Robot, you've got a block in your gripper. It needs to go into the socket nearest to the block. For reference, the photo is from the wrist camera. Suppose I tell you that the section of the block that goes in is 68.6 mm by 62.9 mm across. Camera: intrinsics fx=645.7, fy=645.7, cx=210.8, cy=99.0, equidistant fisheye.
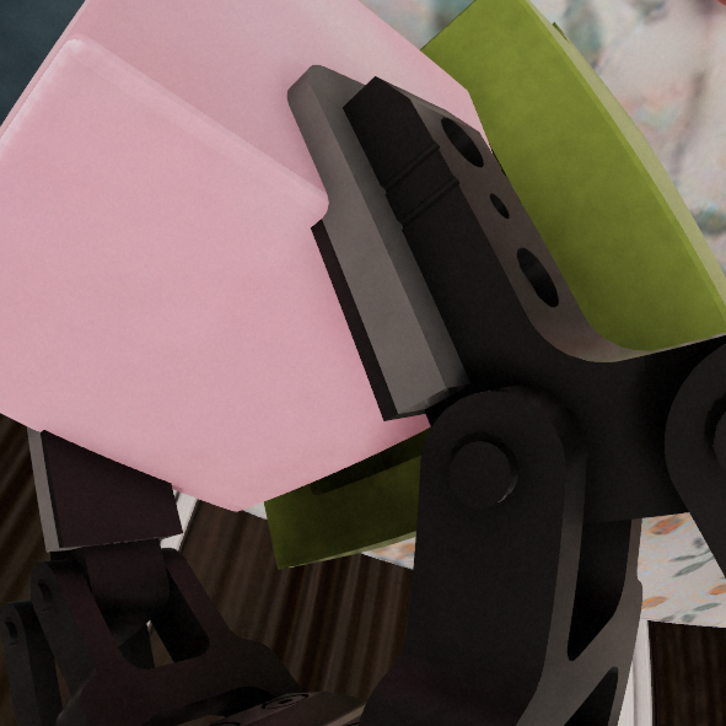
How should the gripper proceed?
Swing the block's tail end 14 deg toward the bottom of the picture and 15 deg to the near side, pivoting on its leading end. Shift the block 0.7 mm toward the top of the picture and 8.1 mm to the far side. Then slide it straight in.

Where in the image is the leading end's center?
(364, 304)

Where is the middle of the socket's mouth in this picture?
(394, 307)

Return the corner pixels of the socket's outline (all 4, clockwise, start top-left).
(256, 261), (464, 98), (598, 365), (312, 497)

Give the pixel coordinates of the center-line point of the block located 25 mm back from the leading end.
(257, 243)

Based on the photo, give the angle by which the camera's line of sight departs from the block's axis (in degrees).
55

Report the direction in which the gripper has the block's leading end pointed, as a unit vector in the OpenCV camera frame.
[0.81, 0.54, 0.24]

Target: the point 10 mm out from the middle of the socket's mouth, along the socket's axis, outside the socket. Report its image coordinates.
(366, 301)

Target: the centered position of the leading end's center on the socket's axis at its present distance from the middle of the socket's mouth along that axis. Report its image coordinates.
(333, 294)

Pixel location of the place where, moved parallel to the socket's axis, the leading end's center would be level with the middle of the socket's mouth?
(424, 316)

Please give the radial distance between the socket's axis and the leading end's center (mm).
8.1
